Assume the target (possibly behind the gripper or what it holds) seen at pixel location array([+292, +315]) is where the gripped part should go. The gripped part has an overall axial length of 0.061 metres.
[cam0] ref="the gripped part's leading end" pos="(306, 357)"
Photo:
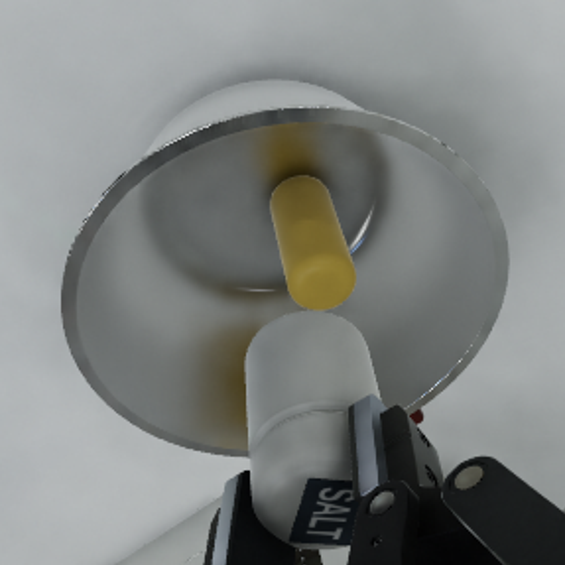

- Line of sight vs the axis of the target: 43 deg
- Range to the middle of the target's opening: 24.9 cm
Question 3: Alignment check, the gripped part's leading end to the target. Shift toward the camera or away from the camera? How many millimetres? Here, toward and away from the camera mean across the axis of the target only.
Away, 6.9 mm
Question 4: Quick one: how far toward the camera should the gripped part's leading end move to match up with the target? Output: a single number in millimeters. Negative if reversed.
-6.9
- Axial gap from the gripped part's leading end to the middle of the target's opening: 26.6 mm
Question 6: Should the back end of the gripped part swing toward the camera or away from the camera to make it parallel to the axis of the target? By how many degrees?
Away, 7 deg
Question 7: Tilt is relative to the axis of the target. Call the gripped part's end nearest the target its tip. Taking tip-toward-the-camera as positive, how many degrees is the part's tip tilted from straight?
-7 degrees
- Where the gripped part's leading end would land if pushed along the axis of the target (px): (292, 299)
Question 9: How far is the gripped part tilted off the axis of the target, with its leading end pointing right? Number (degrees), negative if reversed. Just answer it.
4
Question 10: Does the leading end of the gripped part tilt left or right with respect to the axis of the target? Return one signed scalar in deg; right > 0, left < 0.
4
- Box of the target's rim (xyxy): [76, 123, 494, 450]
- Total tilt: 8 deg
